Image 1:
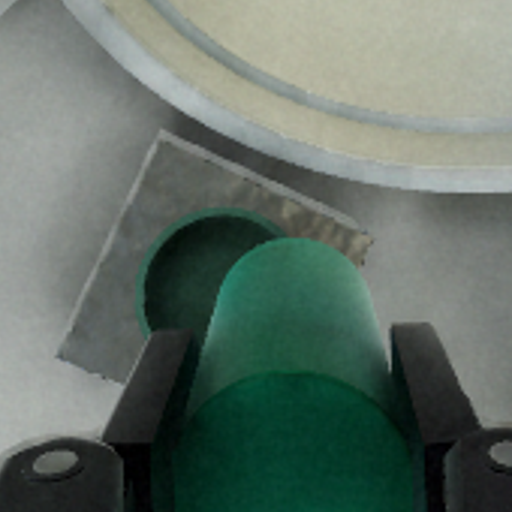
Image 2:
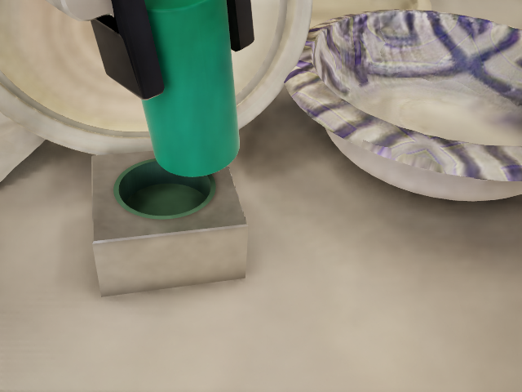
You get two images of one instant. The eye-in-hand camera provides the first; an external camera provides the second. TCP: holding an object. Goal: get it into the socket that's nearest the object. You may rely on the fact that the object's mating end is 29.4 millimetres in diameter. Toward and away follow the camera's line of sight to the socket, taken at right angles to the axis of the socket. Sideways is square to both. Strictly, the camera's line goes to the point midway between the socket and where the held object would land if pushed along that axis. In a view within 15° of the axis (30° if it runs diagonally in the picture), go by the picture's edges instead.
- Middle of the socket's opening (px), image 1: (222, 293)
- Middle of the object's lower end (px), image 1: (294, 314)
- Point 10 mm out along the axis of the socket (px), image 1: (226, 308)
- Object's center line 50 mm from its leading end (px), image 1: (293, 455)
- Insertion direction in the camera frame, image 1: [-0.12, 0.02, 0.99]
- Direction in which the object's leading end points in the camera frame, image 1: [0.05, -0.03, 1.00]
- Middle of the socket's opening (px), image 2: (165, 186)
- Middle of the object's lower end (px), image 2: (197, 147)
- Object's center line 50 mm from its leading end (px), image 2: (175, 13)
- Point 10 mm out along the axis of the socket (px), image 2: (163, 162)
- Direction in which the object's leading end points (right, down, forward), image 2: [0.04, 0.69, 0.73]
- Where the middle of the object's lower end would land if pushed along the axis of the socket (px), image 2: (197, 175)
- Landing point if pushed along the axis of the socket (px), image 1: (284, 296)
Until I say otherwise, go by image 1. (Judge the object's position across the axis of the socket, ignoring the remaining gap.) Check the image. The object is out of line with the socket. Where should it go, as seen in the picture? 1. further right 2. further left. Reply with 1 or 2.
2
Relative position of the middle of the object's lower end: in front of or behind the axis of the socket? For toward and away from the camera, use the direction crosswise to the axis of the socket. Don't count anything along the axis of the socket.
Behind
